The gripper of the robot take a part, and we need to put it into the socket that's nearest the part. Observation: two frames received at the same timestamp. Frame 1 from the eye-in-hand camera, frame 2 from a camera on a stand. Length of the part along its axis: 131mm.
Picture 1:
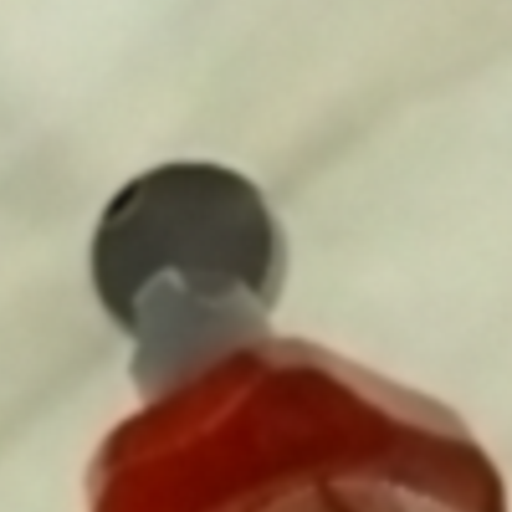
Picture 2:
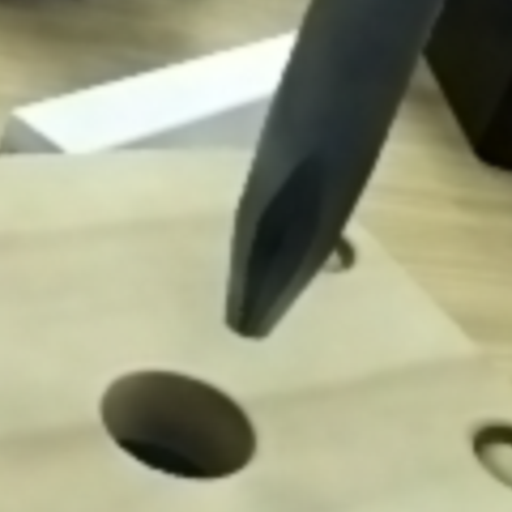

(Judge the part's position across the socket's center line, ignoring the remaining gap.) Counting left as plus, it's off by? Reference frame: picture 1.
2 mm
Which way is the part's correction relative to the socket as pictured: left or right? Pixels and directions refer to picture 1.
Right
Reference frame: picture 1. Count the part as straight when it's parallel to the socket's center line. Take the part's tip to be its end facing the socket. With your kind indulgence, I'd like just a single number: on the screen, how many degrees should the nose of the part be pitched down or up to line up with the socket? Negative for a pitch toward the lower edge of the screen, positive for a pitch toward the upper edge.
-9°
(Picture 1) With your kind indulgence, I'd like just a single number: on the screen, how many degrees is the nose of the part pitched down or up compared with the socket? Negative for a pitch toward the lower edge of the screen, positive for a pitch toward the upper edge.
+9°
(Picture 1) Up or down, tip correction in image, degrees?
Down 9°
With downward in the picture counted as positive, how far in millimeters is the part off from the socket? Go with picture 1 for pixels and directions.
+1 mm
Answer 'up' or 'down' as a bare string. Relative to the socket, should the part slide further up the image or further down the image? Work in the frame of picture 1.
up
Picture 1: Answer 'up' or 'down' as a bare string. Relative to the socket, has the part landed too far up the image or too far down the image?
down
